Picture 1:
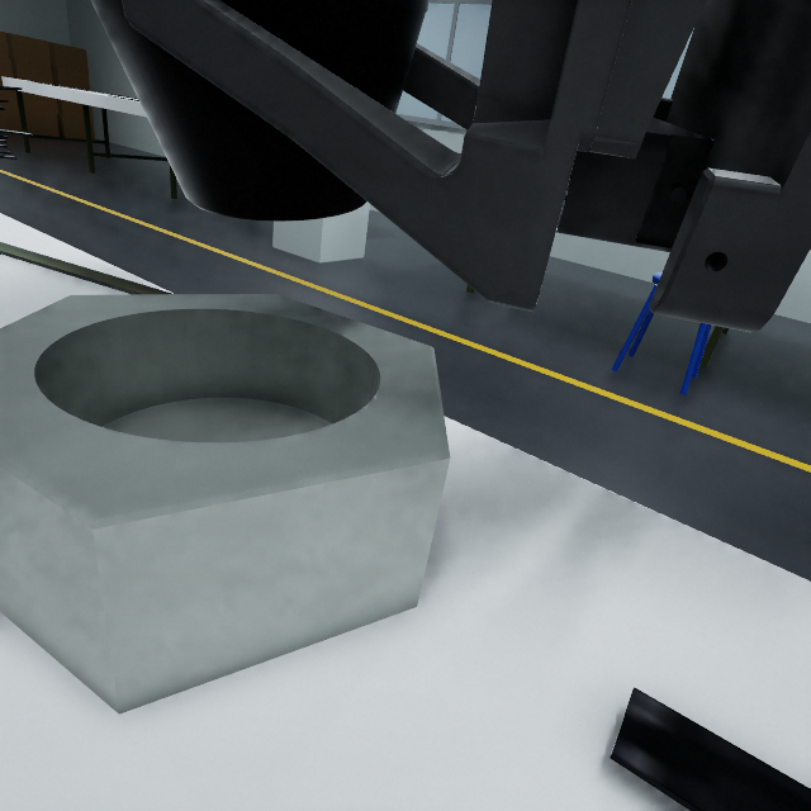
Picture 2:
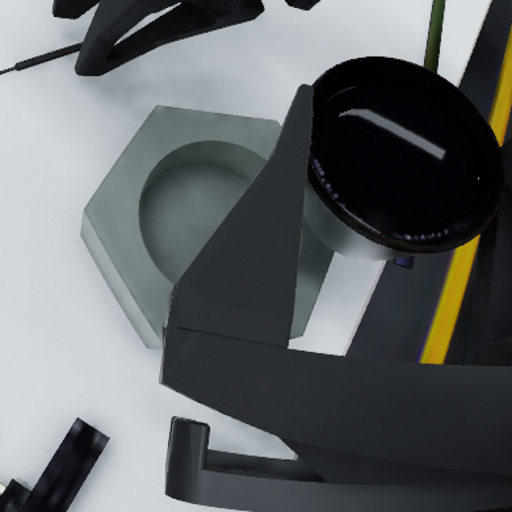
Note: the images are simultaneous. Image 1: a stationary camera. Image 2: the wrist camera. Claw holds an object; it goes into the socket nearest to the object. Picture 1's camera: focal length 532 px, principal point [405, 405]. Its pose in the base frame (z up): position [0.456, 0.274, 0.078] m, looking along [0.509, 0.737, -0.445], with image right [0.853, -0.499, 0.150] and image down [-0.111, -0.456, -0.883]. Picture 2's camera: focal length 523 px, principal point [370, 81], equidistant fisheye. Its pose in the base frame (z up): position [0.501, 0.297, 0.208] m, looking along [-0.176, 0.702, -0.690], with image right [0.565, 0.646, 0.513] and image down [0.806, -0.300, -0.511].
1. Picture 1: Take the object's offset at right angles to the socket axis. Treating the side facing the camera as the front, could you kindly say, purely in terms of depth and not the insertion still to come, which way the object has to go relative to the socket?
Toward the front
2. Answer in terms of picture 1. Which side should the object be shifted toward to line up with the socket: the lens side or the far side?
the lens side
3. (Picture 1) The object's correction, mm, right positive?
-11 mm
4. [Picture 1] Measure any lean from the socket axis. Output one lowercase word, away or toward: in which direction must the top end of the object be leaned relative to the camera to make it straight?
away
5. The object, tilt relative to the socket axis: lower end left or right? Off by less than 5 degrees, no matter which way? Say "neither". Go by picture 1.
right
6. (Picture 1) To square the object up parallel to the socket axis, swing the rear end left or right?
right
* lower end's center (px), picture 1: [281, 195]
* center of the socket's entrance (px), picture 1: [224, 359]
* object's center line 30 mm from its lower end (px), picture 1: [269, 46]
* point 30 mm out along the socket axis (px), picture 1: [224, 199]
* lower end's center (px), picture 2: [361, 203]
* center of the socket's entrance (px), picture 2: [224, 219]
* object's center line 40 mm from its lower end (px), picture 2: [409, 144]
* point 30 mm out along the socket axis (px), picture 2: [252, 190]
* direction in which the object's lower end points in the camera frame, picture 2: [-0.36, 0.61, 0.71]
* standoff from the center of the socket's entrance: 27 mm
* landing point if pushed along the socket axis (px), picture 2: [326, 226]
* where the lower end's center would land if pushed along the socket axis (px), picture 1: [276, 303]
